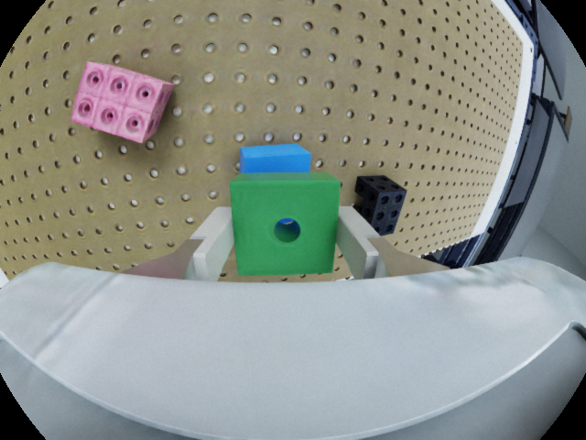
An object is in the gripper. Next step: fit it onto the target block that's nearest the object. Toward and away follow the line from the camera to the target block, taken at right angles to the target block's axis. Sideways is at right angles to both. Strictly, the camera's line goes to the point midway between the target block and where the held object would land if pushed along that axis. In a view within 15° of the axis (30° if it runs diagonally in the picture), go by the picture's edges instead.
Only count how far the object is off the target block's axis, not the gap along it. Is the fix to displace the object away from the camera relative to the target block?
No
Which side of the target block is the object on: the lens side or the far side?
the far side
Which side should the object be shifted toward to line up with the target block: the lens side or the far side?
the lens side
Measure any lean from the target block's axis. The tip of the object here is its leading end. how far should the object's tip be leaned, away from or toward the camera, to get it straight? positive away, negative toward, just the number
-19°
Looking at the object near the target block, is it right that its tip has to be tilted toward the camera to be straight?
Yes
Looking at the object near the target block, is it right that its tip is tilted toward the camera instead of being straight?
No
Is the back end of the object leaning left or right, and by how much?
Left, 8°
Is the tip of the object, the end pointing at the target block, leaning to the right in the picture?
Yes
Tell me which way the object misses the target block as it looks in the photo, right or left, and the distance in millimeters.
Left, 2.1 millimeters
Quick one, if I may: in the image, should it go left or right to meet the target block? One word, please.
right
